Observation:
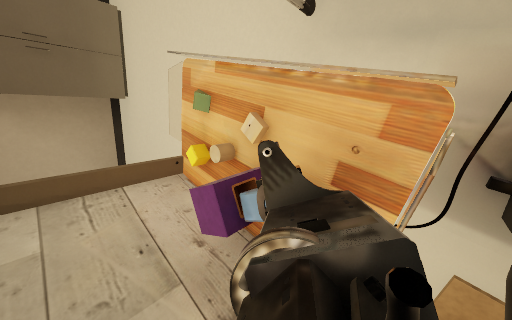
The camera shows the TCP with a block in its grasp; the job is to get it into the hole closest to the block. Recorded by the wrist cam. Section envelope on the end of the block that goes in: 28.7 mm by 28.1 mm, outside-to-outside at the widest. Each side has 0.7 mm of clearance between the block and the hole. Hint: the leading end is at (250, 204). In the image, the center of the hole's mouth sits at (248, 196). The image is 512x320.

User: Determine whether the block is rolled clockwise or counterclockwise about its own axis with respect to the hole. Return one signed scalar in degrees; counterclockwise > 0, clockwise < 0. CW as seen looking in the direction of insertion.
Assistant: -6
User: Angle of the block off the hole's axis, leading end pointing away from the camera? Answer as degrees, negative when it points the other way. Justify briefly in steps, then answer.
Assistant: If it were straight, the block would be seen about 41° from end-on
It's seen about 45° from end-on
Its back end leans 45 - 41 = 4° away from the camera, so its leading end points towards the camera
So: -4
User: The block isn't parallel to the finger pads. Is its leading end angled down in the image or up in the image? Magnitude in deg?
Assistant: Can't tell exactly from this view: probably between 25 deg up and 7 deg down. I'd look again from closer, or from another side.
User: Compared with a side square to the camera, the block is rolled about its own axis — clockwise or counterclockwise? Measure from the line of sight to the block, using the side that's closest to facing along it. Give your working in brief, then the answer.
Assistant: Across its leading end, its midline runs from (248, 190) to (253, 217)
Square to the camera, that would run from (250, 190) to (251, 218)
So it's rolled about 12° counterclockwise
So: Counterclockwise
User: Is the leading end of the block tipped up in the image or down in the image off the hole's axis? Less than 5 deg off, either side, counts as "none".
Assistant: none
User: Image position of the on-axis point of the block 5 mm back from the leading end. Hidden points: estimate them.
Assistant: (254, 203)
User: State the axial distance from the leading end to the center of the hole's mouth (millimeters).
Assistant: 1.1 mm
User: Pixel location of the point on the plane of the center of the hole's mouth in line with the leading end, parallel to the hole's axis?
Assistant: (250, 204)
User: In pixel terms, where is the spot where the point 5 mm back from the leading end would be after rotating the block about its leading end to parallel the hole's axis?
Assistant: (254, 203)
